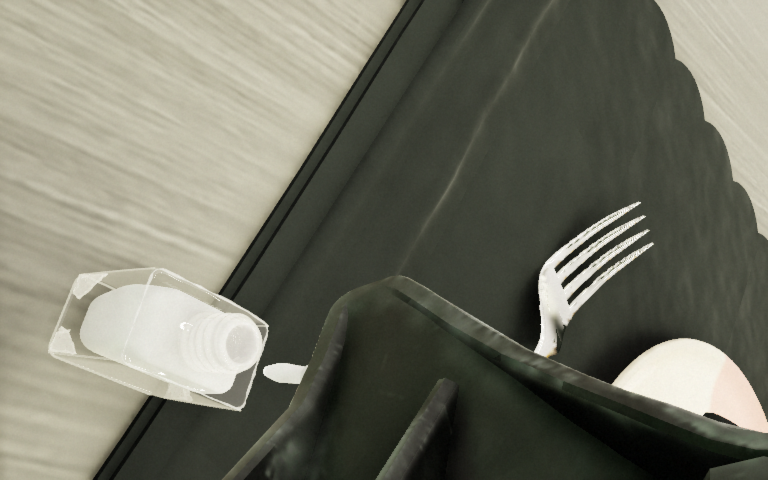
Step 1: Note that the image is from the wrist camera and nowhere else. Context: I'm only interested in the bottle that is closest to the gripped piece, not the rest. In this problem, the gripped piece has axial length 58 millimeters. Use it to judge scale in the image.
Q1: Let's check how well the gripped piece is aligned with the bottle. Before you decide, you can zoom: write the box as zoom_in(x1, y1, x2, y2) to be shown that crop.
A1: zoom_in(180, 290, 350, 460)
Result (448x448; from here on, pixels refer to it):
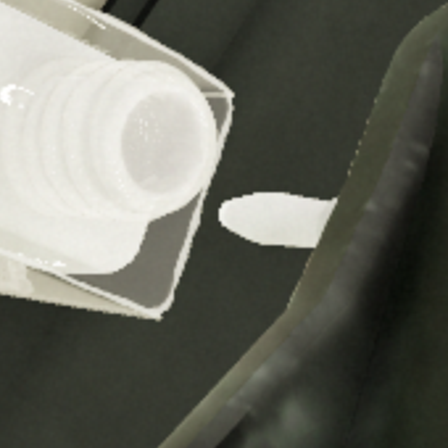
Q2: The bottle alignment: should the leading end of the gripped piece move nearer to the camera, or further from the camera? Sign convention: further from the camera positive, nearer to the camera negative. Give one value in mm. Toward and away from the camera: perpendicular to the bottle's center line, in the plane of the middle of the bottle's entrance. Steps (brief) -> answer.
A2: Leading end at (231, 213), bottle at (163, 142)
Gap along the axis ≈ 3.1 mm
Pushed straight in, it lands at (205, 211)
Its miss has a component of 46.9 px further from the camera
Scale that way ≈ 10.8 px/mm
Offset = 46.9 / 10.8 = 4.3 mm
=> -4.3
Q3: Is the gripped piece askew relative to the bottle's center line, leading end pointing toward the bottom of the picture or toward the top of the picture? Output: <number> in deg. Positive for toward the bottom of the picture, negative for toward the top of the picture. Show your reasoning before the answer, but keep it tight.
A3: Leading end at (231, 213)
10 mm back along its center line: (321, 224)
If it were straight, that would be at (323, 221)
The difference has a component of 3.7 px toward the bottom of the picture
At about 14.47 px/mm, that's 3.7 / 14.47 = 0.3 mm
Its back end leans asin(0.3 / 10) = 2° that way, so its leading end points toward the top of the picture
=> -2
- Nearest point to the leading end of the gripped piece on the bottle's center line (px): (190, 144)
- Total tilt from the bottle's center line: 2°
